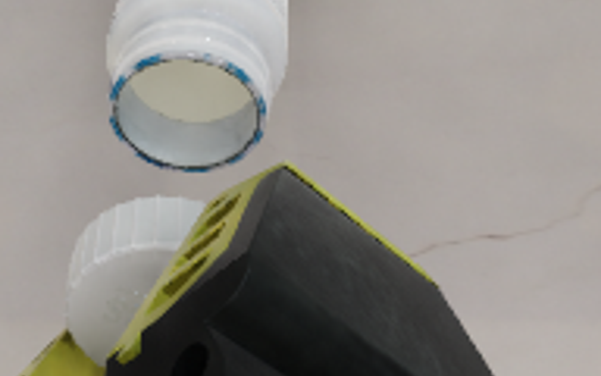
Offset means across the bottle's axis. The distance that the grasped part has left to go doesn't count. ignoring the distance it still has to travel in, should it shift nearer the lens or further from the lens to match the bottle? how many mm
nearer the lens, 21.3 mm

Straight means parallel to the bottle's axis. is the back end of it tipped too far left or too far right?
right

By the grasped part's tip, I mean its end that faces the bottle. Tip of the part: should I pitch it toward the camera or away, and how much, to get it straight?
Toward, 11°
